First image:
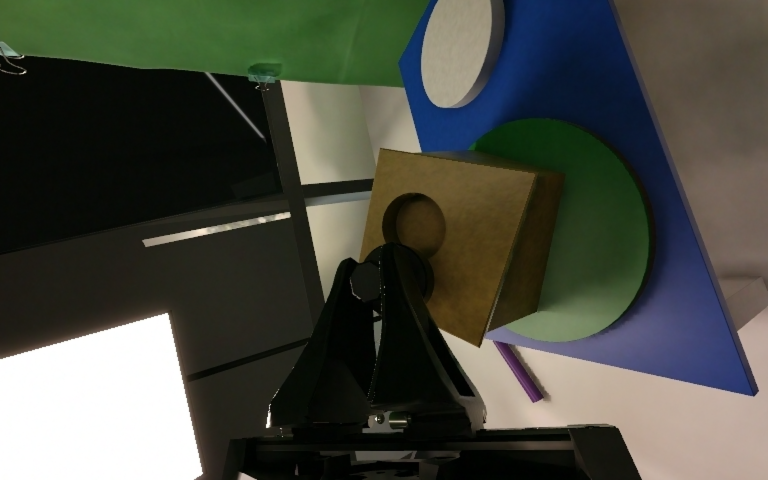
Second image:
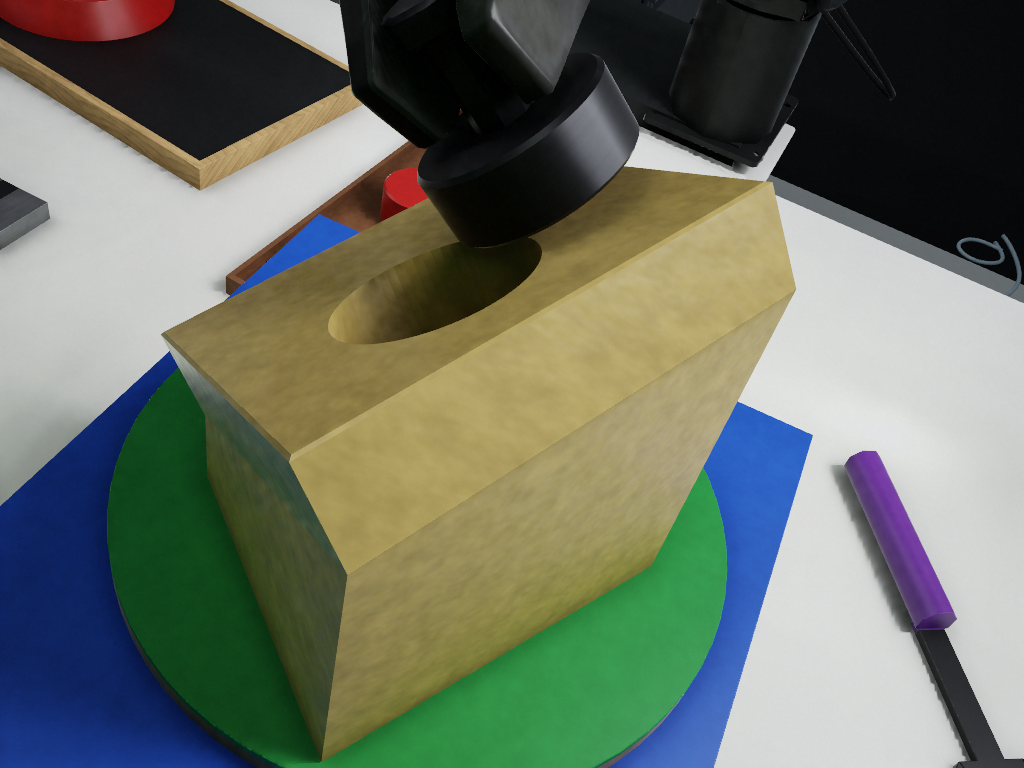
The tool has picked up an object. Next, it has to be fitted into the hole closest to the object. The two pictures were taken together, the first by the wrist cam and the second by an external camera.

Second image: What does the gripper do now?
Swing the object's back end 13 degrees right and 4 degrees away from the camera, pivoting on its leading end. Shift the object 27 mm left and 16 mm towards the camera. Then guide it straight in.
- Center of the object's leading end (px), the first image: (401, 279)
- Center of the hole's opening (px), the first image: (411, 227)
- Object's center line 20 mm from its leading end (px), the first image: (387, 280)
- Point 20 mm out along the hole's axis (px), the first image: (396, 230)
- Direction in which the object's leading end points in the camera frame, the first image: [0.43, 0.11, 0.90]
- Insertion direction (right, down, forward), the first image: [0.52, -0.11, 0.85]
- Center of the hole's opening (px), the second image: (433, 285)
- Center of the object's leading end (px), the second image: (546, 182)
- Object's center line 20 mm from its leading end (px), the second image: (493, 97)
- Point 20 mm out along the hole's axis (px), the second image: (394, 187)
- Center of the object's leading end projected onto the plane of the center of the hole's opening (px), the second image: (556, 212)
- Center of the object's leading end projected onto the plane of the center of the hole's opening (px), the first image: (405, 277)
